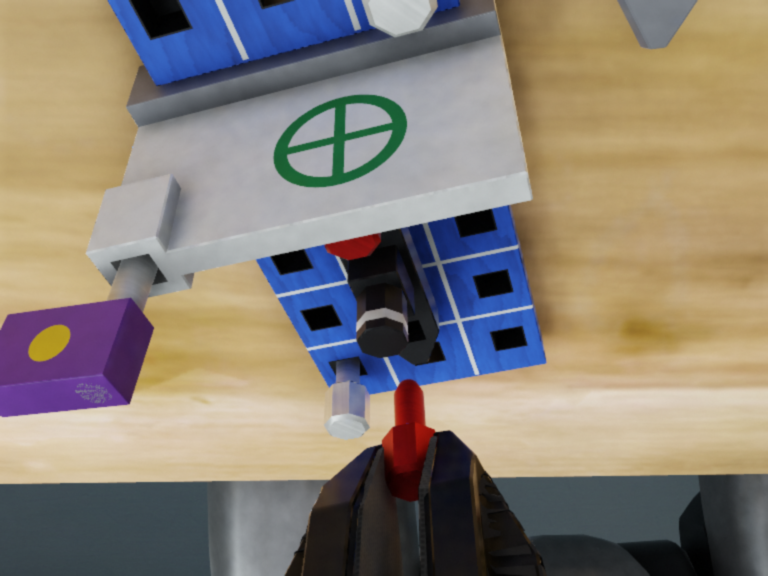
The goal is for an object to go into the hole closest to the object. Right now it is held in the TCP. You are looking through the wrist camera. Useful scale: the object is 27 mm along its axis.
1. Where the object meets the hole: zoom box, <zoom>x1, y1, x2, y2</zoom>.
<zoom>230, 130, 610, 510</zoom>
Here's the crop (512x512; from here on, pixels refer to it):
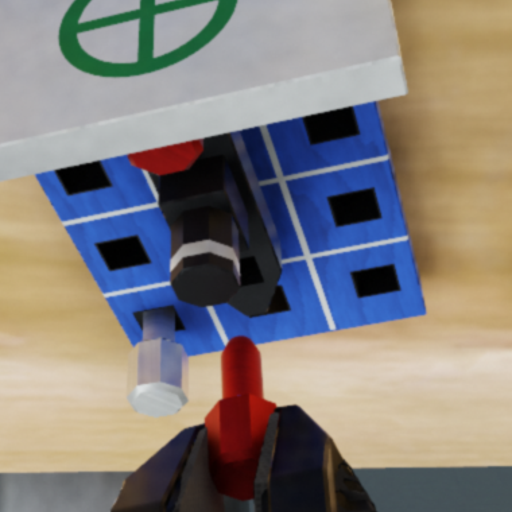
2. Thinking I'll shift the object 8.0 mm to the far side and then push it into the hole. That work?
No. Tilt the object's back end 8.6 degrees to the far side, pivoting on its leading end. Then make that move, and push it straight in.
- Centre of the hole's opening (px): (238, 273)
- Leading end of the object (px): (240, 343)
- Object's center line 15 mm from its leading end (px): (243, 415)
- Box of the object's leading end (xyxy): [224, 332, 256, 355]
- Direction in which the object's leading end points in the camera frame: [-0.01, -0.63, 0.78]
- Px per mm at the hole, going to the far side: 3.6
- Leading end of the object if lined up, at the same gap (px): (242, 372)
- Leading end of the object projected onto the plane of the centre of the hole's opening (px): (236, 243)
